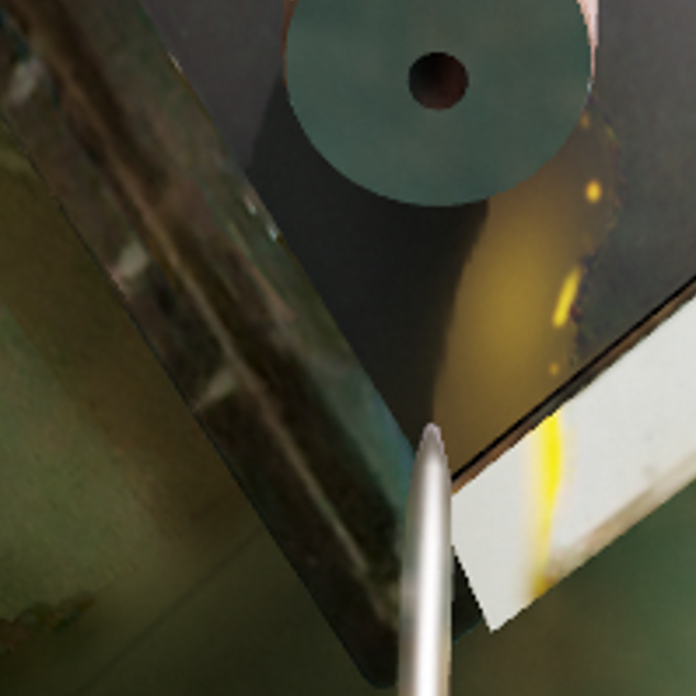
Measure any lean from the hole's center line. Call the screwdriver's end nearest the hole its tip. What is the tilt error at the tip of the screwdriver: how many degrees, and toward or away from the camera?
8.3° away from the camera
